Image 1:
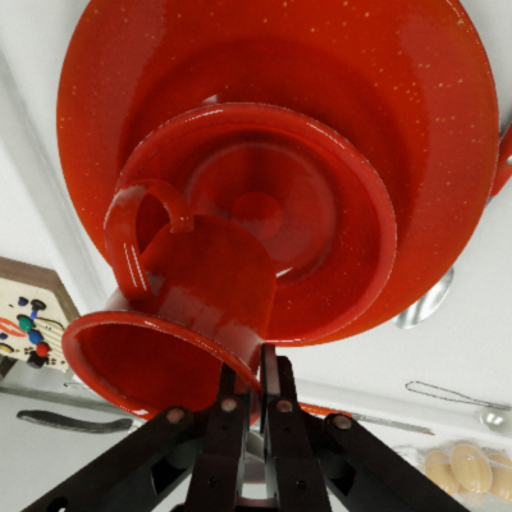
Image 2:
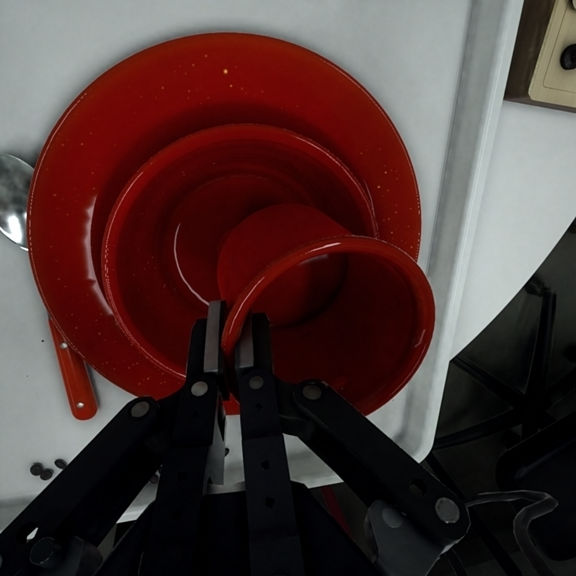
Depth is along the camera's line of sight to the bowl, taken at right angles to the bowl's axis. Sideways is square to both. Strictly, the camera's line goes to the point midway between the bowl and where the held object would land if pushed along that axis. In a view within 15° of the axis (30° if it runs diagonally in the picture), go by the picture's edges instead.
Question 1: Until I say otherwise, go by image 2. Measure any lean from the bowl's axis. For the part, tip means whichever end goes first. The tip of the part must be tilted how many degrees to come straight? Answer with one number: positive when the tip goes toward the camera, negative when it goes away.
-3.8°

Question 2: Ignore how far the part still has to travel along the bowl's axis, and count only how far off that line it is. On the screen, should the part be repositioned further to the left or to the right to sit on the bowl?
It should be repositioned further to the left.

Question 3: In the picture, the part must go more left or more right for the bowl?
More left
